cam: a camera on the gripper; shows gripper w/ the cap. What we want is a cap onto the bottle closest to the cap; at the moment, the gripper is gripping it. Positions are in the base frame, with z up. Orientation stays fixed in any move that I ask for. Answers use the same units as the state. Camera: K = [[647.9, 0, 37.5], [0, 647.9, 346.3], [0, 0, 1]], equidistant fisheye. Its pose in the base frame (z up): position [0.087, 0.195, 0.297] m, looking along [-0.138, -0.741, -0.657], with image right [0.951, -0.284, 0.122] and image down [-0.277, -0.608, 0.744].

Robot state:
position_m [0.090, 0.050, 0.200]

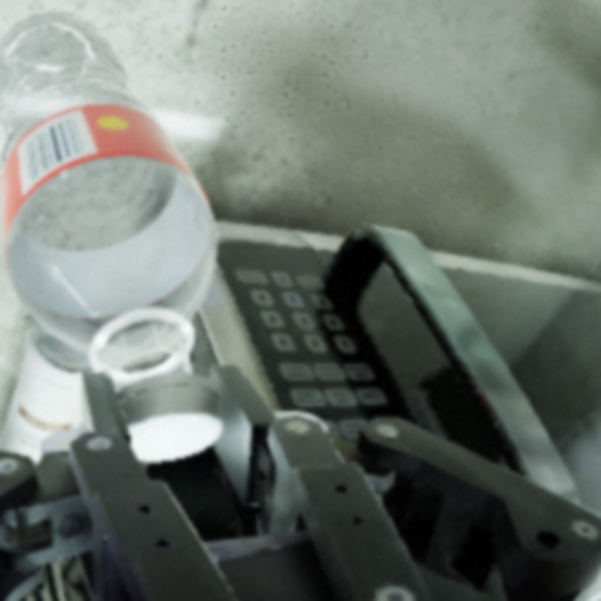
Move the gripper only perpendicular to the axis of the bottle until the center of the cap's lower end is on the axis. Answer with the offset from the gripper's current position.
[-0.001, 0.005, 0.000]
